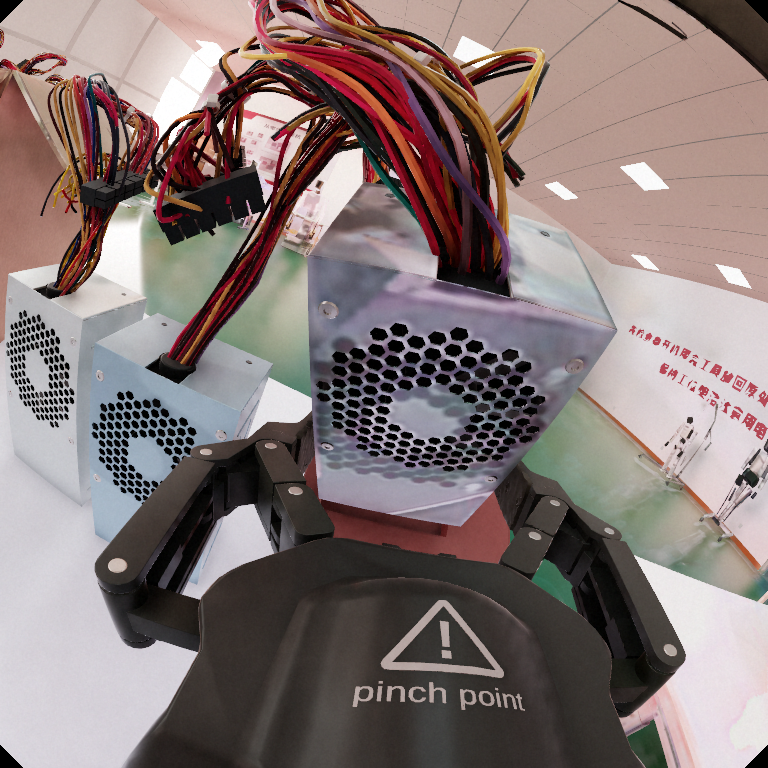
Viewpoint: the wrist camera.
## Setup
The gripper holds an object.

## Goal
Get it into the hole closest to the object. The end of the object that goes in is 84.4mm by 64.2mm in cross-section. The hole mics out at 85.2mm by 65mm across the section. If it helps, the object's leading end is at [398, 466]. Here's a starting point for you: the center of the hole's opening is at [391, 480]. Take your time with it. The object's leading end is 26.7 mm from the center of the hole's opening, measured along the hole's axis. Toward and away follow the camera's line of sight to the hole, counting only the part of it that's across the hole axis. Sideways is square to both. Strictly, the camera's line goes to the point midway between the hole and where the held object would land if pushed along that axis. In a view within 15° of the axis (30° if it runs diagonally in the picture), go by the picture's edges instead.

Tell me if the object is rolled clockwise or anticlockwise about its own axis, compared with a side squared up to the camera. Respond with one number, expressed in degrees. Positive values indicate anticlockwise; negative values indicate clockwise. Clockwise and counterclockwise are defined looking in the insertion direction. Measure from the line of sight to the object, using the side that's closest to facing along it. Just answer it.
+8

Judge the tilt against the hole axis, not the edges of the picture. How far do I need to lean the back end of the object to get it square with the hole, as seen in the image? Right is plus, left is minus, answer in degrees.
3°

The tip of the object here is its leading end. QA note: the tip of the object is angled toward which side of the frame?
Right

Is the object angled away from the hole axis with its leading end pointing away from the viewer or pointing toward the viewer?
away

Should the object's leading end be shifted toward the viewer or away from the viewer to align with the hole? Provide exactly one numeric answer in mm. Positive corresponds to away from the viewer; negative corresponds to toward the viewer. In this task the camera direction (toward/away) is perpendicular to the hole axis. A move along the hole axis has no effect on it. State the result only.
+4.4

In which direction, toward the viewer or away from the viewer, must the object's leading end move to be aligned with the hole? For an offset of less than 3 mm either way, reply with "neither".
away

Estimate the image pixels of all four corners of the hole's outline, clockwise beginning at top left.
[341, 427], [453, 455], [447, 537], [317, 507]

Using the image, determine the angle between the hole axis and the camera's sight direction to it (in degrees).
30°

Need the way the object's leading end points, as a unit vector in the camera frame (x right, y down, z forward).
[-0.12, 0.64, 0.76]

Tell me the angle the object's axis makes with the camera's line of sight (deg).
29°

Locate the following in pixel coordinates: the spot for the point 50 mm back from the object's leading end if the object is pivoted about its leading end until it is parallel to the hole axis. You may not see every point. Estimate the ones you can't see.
[421, 417]

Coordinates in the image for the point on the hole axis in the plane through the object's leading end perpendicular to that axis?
[400, 460]

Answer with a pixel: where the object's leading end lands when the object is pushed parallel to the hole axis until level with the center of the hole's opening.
[389, 485]
